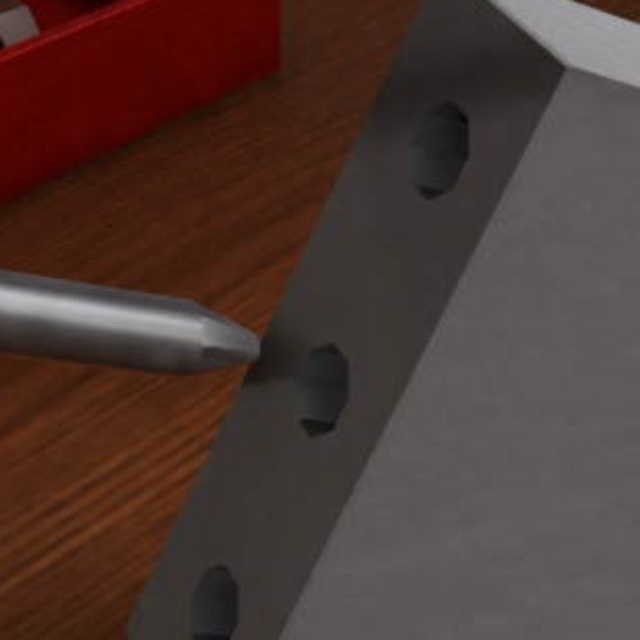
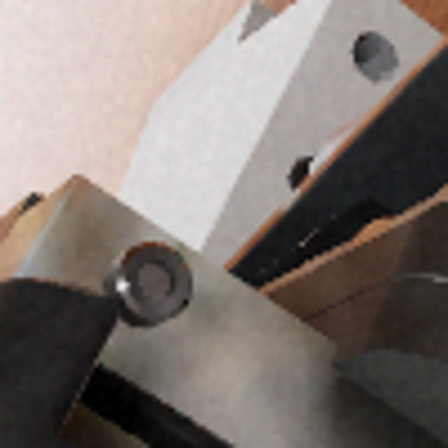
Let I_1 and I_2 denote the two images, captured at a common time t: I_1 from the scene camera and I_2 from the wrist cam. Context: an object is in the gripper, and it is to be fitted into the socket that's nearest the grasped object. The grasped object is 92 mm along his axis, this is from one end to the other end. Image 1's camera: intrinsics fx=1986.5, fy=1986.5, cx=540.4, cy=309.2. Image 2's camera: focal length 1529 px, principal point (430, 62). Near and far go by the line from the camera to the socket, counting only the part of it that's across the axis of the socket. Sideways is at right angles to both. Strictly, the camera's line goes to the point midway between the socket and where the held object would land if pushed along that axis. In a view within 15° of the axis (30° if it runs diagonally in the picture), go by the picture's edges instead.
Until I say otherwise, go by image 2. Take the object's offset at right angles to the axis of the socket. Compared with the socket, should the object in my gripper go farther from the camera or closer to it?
It should go farther from the camera.
